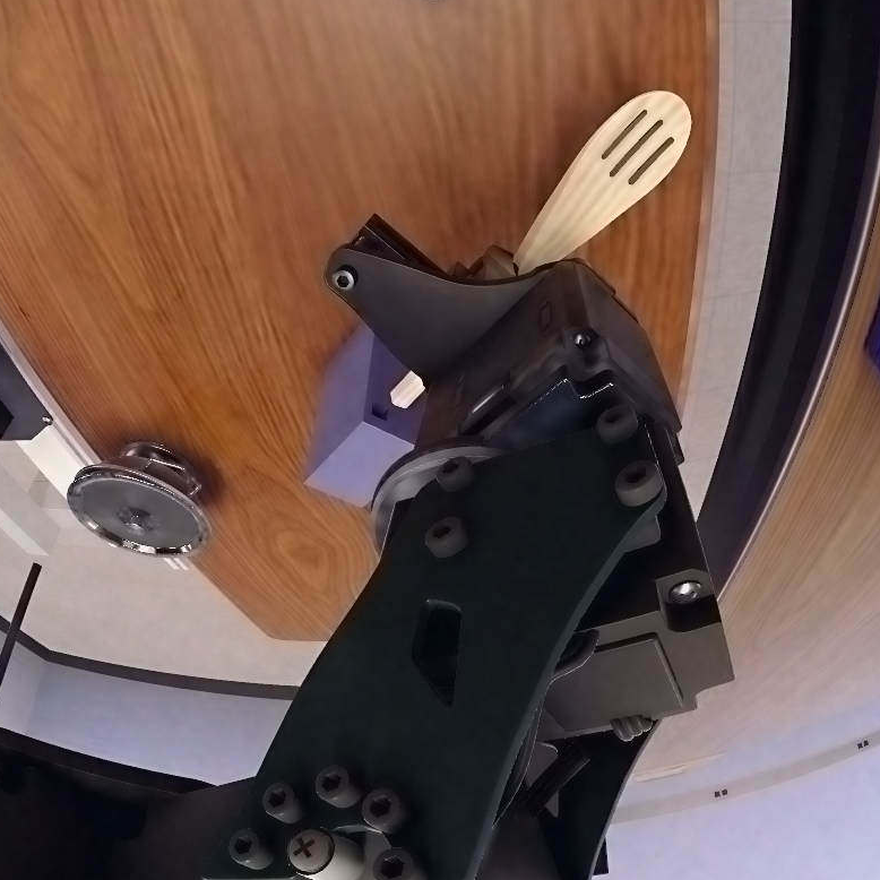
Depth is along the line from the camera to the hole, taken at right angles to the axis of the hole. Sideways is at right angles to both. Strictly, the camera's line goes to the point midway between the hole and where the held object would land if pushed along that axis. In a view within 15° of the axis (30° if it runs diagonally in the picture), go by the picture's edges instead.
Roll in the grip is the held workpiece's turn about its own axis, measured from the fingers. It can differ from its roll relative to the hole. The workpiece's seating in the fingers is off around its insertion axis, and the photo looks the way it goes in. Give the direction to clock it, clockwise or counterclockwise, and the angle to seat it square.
clockwise, 22°

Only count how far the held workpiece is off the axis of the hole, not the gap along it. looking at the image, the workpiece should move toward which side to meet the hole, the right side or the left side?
the left side

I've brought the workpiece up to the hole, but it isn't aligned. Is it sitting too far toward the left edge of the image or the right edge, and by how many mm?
The right edge, 2 mm

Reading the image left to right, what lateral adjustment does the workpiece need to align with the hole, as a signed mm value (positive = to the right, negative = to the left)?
-2 mm

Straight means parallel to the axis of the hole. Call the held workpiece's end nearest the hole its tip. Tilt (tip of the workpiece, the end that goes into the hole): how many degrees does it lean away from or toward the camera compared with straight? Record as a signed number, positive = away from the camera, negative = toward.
-5°

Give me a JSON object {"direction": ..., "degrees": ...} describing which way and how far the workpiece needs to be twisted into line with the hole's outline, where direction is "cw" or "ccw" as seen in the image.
{"direction": "cw", "degrees": 9}

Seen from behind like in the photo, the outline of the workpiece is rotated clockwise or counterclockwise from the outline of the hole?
counterclockwise
